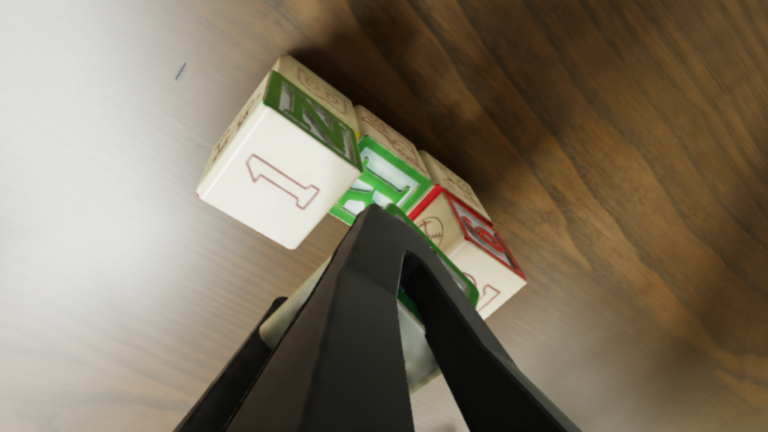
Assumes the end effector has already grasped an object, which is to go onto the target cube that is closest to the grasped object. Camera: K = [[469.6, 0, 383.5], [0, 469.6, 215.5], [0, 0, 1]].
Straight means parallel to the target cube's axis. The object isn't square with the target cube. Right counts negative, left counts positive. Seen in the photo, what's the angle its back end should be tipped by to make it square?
-22°
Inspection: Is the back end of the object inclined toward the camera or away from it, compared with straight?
The back end is inclined 20° toward the camera.
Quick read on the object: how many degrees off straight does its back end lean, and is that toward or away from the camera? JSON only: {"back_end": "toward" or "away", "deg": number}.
{"back_end": "toward", "deg": 20}
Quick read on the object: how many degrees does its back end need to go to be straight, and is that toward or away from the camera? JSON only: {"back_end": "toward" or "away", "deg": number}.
{"back_end": "away", "deg": 20}
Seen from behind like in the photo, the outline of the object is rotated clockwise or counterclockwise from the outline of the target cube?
clockwise
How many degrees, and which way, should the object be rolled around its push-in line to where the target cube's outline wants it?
2° counterclockwise.
